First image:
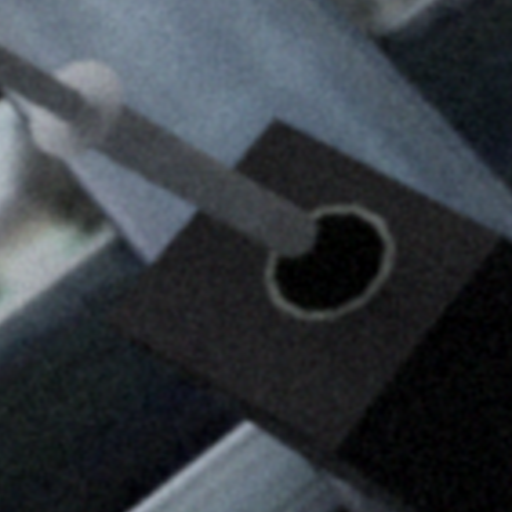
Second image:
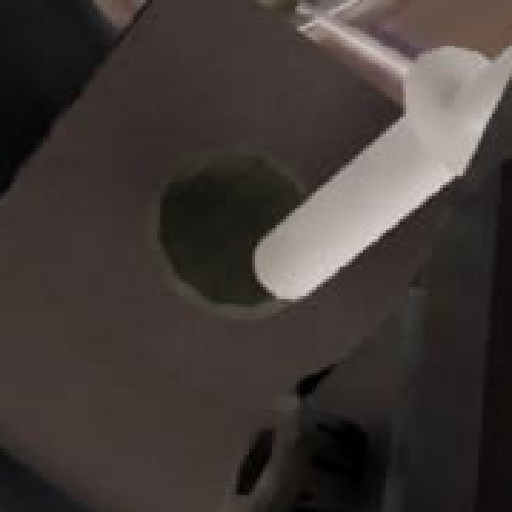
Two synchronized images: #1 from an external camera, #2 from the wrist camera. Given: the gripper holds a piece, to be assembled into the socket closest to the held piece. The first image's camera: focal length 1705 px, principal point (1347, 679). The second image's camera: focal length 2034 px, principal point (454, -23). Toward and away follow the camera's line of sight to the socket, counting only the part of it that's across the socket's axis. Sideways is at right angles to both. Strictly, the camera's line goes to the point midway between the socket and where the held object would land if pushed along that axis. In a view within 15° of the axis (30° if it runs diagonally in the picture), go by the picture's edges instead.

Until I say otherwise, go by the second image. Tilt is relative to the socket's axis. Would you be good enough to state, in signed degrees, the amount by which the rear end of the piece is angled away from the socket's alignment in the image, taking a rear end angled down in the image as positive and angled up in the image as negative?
-7°

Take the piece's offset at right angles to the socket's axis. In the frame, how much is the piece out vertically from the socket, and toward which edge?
2.5 mm, toward the bottom edge

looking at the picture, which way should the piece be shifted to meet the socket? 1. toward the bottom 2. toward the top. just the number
2

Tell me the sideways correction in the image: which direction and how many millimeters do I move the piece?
Left, 3.3 mm

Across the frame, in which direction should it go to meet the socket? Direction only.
left

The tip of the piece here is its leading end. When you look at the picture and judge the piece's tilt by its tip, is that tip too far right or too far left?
The tip is too far left.
